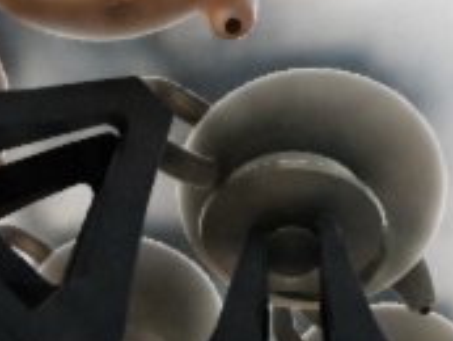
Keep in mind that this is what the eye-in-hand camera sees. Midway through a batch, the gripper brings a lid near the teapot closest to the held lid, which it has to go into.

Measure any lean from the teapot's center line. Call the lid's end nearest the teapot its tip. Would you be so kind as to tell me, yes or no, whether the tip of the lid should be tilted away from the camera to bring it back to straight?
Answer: Yes

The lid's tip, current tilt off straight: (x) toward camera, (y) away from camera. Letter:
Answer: x

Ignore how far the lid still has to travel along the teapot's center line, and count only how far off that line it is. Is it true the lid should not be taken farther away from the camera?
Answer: No

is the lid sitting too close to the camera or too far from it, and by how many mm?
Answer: too close to the camera, 20 mm

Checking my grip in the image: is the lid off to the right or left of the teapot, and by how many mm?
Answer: Left, 5 mm

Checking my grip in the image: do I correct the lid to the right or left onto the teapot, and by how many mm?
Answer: Right, 5 mm

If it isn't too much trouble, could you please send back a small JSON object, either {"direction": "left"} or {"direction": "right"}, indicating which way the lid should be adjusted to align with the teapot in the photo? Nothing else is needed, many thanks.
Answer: {"direction": "right"}
